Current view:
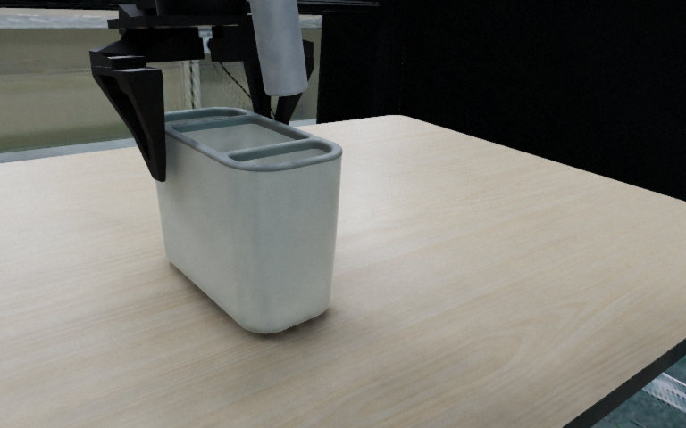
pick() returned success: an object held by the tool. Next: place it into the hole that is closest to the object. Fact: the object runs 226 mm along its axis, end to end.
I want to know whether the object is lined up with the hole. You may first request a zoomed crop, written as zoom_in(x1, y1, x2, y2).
zoom_in(110, 0, 360, 250)
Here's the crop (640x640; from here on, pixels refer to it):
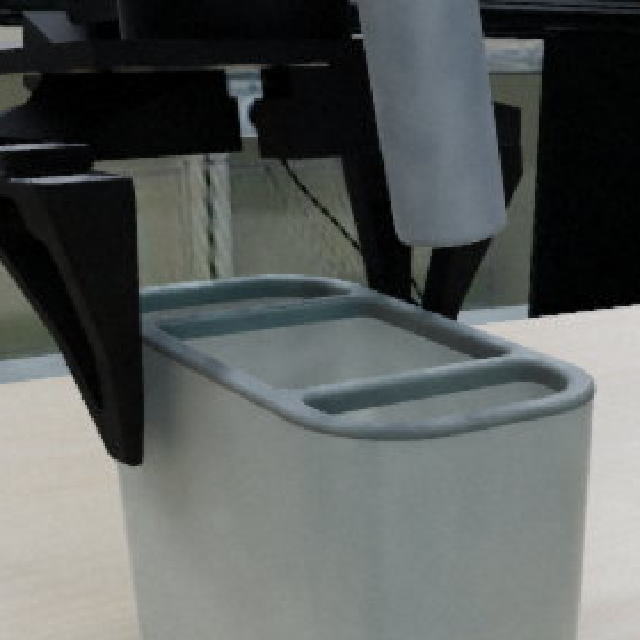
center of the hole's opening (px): [453, 390]
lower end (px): [452, 234]
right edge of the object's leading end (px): [507, 227]
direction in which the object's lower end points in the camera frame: [0.10, 0.89, 0.45]
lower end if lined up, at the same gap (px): [455, 234]
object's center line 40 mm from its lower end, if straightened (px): [454, 40]
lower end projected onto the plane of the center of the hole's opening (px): [451, 390]
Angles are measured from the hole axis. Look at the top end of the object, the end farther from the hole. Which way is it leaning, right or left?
Left
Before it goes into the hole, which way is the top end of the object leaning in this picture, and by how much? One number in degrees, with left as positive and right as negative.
9°
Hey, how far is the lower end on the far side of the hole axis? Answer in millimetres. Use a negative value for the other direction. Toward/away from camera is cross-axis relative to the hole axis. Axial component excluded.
-0.1
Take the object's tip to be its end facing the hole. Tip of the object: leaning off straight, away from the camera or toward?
Away
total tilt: 10°
